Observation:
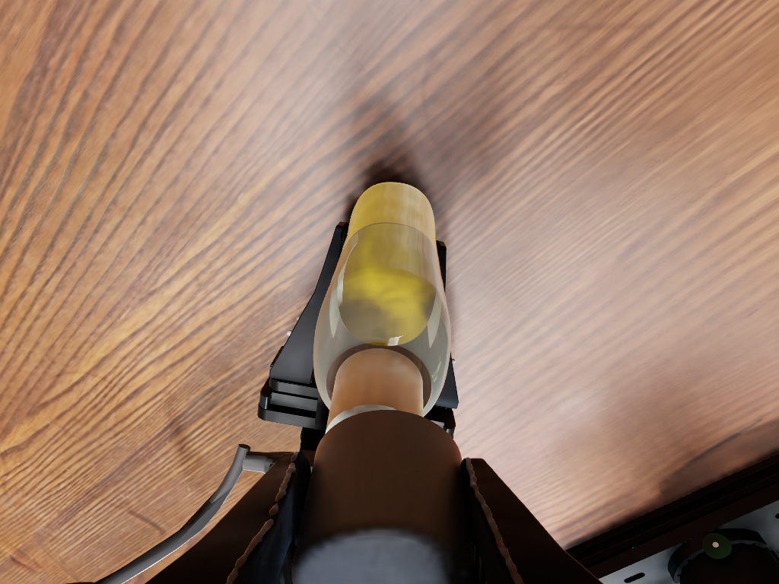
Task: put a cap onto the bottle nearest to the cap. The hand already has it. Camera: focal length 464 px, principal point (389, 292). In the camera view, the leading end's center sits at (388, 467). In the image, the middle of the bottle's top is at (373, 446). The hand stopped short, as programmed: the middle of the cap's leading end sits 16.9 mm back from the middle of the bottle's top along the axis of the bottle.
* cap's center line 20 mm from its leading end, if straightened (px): (384, 555)
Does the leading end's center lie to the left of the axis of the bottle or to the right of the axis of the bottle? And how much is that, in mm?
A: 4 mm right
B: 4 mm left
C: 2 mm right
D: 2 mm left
A
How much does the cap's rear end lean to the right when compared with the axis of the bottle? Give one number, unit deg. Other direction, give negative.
0
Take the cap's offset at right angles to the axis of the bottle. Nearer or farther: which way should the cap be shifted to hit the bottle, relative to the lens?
Farther
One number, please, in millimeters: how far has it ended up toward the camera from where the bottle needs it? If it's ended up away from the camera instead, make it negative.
+11 mm
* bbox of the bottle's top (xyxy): [324, 407, 423, 481]
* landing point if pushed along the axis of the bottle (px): (390, 413)
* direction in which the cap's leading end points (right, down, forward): [0.03, -0.45, 0.89]
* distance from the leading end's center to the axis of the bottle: 12 mm
